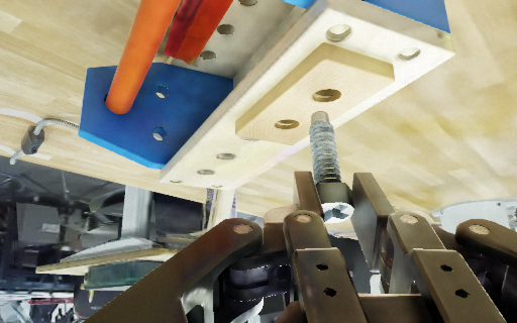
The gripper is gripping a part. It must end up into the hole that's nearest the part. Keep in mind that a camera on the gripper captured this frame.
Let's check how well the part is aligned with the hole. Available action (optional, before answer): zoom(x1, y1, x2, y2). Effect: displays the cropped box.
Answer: zoom(240, 60, 400, 220)
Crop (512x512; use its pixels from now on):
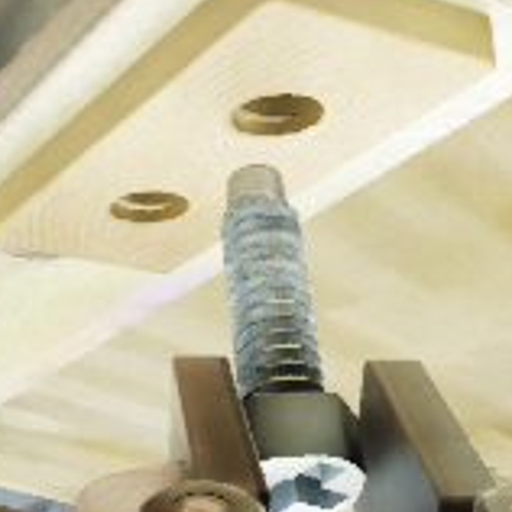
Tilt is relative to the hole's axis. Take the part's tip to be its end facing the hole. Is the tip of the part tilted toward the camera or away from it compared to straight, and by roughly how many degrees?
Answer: Away from the camera, 15°
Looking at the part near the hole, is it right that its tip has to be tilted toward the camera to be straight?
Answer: Yes
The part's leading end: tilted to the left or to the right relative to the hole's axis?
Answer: Left
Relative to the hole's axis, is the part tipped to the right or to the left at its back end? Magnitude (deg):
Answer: Right, 3°
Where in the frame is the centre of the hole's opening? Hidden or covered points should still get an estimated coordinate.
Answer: (277, 117)
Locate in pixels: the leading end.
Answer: (254, 180)
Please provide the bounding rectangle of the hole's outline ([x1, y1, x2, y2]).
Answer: [232, 94, 324, 137]
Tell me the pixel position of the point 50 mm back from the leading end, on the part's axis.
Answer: (293, 484)
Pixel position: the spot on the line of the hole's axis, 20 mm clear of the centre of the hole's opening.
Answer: (288, 240)
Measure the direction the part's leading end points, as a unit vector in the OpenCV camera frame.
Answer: [-0.02, -0.83, 0.56]
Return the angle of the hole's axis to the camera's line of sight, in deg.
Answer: 63°
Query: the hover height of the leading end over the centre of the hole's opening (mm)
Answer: 10.2 mm
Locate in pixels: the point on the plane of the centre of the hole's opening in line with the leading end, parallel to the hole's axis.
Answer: (249, 118)
